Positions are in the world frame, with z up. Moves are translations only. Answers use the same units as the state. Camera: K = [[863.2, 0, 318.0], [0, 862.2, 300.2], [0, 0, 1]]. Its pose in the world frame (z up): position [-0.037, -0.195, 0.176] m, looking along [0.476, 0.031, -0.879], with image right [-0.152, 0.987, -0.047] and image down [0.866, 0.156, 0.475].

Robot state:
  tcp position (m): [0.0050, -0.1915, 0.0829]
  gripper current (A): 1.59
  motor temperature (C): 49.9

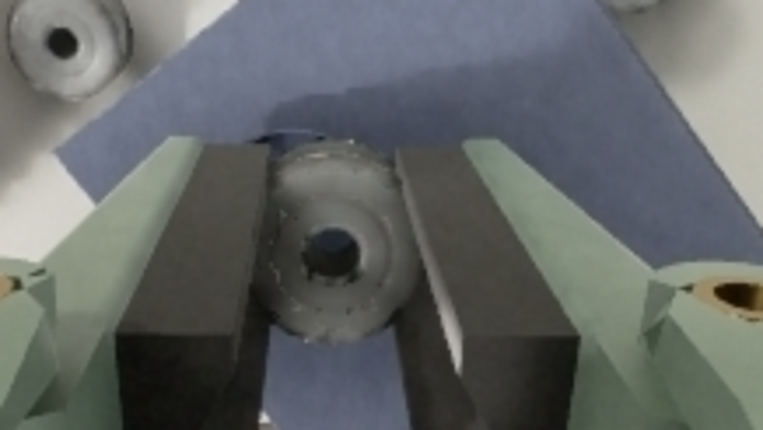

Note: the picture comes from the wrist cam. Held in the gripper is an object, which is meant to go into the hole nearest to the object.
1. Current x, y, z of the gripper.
[0.0050, -0.1915, 0.0829]

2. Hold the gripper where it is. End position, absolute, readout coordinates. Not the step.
[0.0050, -0.1915, 0.0829]

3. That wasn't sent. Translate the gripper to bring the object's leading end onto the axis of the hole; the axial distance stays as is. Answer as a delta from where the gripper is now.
[0.0010, -0.0049, 0.0004]
